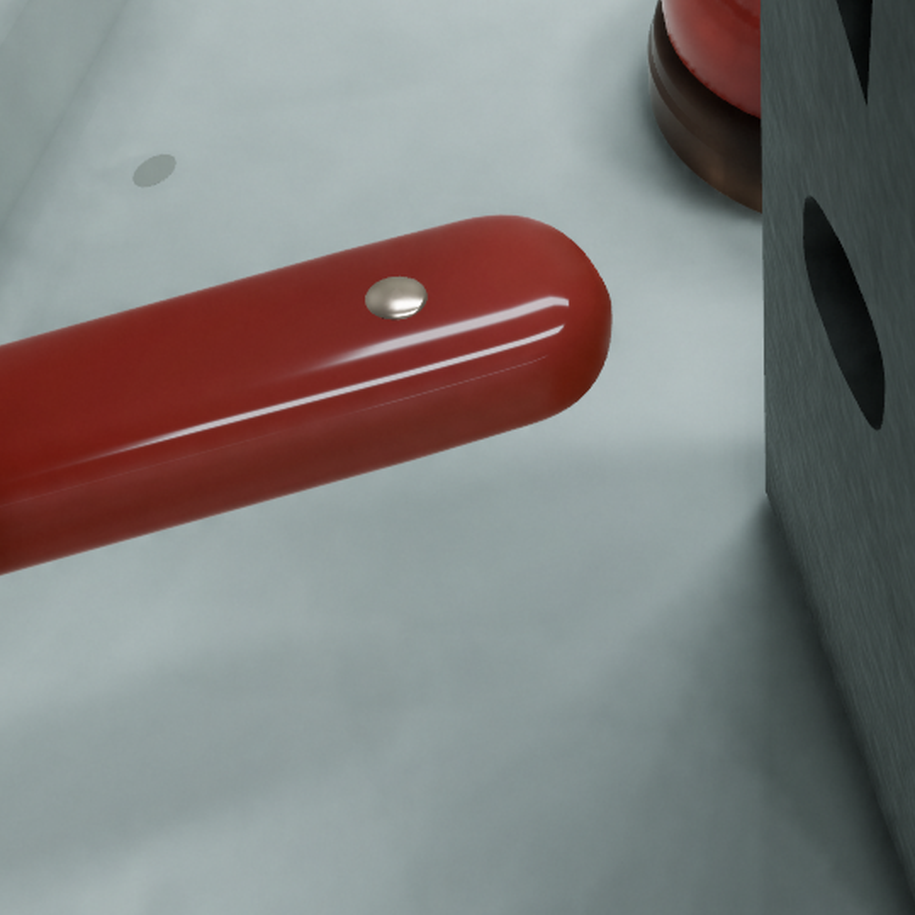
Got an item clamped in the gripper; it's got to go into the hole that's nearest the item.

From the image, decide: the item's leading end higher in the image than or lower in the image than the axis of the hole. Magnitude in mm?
6 mm higher

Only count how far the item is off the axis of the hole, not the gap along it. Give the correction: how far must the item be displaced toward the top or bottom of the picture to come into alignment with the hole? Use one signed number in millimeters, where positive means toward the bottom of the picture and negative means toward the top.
+6 mm

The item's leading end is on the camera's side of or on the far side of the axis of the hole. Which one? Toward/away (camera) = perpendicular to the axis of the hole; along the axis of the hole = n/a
far side

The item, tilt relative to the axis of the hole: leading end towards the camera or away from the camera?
away

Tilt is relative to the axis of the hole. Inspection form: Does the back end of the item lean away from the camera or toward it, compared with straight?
The back end leans 11° toward the camera.

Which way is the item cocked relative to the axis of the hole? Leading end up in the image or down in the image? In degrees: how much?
3° up
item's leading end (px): (603, 290)
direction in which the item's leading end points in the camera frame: [0.89, -0.24, 0.39]
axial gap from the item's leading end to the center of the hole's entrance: 19 mm
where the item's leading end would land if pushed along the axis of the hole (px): (822, 243)
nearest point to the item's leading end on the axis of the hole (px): (620, 360)
